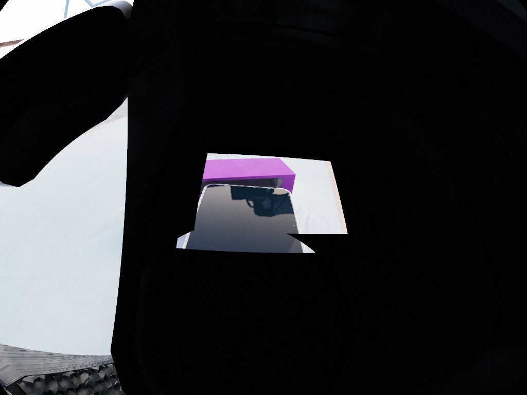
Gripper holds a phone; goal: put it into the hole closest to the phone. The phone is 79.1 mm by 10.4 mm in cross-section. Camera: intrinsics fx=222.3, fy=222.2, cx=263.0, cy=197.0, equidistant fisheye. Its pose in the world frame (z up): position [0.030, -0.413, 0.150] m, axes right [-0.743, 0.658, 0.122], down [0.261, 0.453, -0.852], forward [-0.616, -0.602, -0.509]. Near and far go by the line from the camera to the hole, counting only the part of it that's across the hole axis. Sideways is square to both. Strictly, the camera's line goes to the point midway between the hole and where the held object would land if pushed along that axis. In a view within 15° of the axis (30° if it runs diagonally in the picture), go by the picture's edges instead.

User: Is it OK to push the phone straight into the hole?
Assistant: No. Swing the phone's rear end 15.8° right and 6.6° farther from the camera, pivoting on its leading end. Move the phone 5.4 mm left and 2.4 mm closer to the camera. Then slide it straight in.
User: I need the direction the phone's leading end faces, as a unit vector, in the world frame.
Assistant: [-0.64, -0.77, 0.03]
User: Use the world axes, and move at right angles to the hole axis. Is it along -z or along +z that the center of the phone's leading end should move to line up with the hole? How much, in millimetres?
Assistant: 0.4 mm -z
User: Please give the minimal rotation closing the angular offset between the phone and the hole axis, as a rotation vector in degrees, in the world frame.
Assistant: [2, -1, 17]
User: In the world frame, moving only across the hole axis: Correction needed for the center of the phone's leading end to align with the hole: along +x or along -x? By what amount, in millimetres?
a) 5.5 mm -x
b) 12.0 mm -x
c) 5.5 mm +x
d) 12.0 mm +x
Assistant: c
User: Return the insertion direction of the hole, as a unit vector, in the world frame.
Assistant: [-0.38, -0.92, 0.00]
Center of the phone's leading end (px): (247, 189)
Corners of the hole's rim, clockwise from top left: (197, 182), (278, 178), (276, 188), (197, 193)
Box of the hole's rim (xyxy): [197, 178, 278, 193]
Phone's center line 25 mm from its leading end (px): (246, 205)
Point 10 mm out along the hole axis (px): (241, 190)
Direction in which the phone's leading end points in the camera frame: [-0.03, -0.54, 0.84]
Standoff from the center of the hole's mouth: 9.9 mm
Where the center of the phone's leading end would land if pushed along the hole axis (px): (244, 184)
